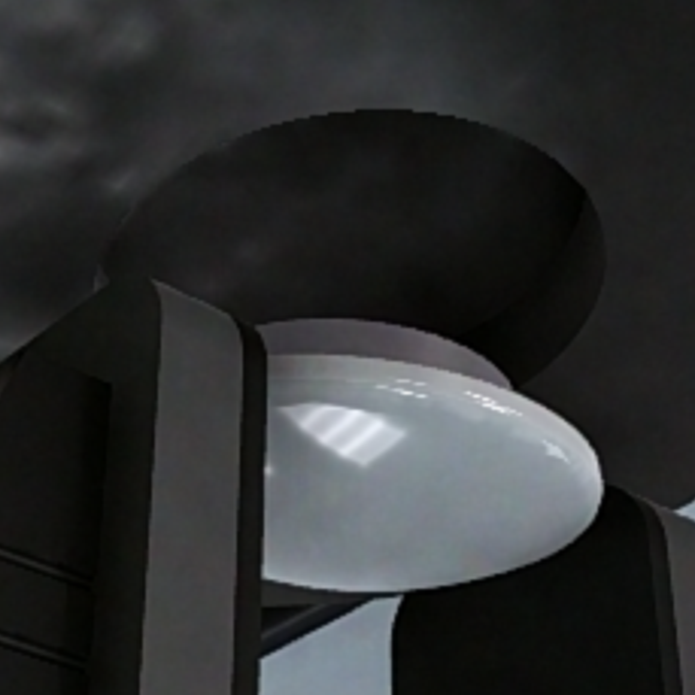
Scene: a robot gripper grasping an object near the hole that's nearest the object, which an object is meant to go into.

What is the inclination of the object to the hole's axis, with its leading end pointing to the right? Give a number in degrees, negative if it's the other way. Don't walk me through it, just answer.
11
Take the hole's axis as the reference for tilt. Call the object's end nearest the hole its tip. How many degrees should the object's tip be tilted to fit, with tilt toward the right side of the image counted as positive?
-11°
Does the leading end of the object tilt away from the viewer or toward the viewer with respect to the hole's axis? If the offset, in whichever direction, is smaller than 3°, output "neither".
Toward
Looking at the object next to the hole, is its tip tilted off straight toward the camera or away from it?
Its tip is tilted off toward the camera.
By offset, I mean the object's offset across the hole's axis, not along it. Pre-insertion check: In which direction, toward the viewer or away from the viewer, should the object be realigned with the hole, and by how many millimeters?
Toward the viewer, 3.5 mm
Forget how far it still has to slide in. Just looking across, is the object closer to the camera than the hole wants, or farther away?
farther away
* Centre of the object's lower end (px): (350, 393)
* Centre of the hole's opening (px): (350, 294)
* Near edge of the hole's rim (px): (325, 114)
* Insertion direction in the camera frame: [-0.08, -0.79, 0.61]
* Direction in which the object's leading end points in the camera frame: [0.10, -0.90, 0.43]
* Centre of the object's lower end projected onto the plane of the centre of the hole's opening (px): (341, 332)
